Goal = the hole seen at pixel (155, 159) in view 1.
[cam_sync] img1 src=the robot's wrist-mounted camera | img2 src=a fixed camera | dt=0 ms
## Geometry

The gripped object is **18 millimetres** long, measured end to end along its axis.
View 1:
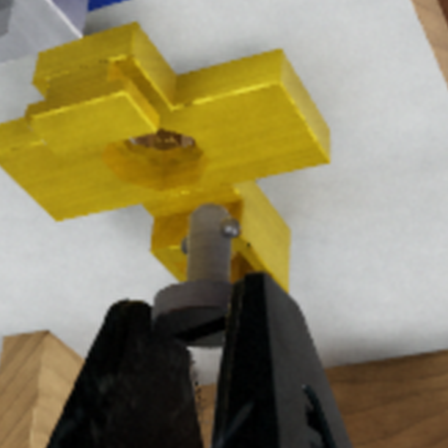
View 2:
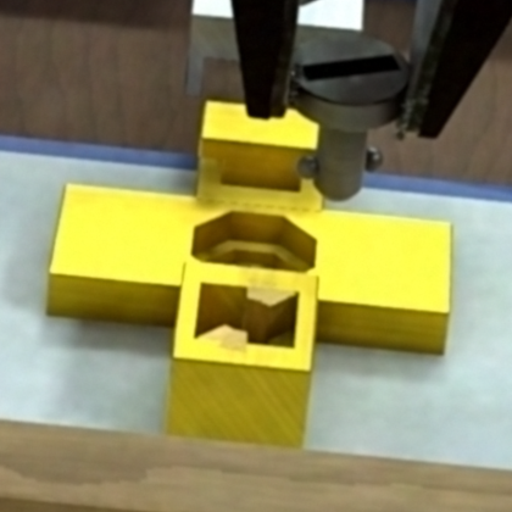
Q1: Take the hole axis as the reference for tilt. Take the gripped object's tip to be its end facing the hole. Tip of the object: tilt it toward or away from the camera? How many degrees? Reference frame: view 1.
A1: Away, 4°
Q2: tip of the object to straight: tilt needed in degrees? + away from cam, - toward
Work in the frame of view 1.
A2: +4°
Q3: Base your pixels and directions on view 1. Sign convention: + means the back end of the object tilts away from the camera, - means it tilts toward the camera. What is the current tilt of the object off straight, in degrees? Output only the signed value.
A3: +4
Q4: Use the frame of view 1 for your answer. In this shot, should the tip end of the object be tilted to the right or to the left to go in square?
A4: It should be tilted to the right.
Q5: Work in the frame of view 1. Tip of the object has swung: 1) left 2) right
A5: 1
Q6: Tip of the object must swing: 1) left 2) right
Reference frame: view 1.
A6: 2
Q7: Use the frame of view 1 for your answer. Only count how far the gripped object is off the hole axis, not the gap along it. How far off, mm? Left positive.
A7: -8.7 mm
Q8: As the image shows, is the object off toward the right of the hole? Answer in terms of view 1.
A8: Yes
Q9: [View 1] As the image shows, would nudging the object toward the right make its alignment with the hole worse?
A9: Yes
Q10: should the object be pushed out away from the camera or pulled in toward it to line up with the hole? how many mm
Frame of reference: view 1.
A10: pushed out away from the camera, 3.3 mm
